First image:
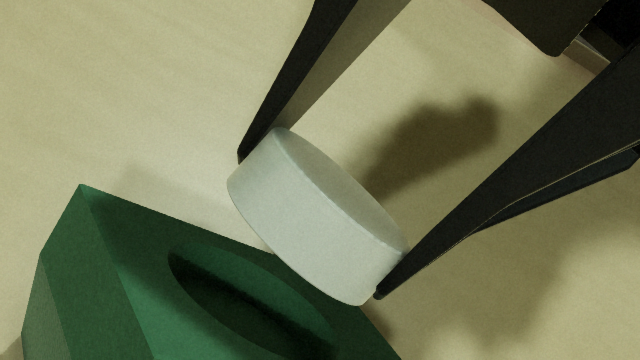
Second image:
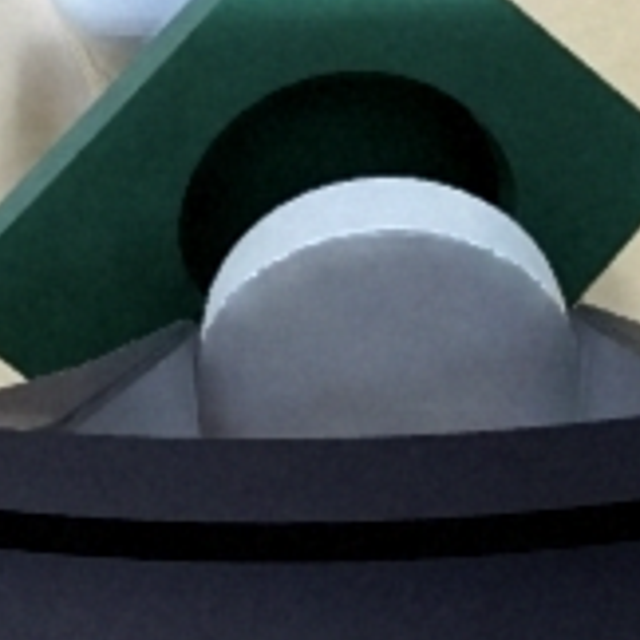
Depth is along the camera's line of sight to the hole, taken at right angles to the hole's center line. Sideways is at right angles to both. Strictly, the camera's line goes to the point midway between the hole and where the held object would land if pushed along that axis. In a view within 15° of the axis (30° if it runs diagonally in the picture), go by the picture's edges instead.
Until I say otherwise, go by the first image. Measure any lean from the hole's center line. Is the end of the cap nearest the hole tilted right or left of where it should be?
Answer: left
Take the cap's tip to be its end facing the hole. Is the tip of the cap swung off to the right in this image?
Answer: No.
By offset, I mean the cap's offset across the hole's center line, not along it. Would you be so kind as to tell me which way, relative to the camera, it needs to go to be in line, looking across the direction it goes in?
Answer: Toward the camera
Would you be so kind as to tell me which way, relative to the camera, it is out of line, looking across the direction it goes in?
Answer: Away from the camera
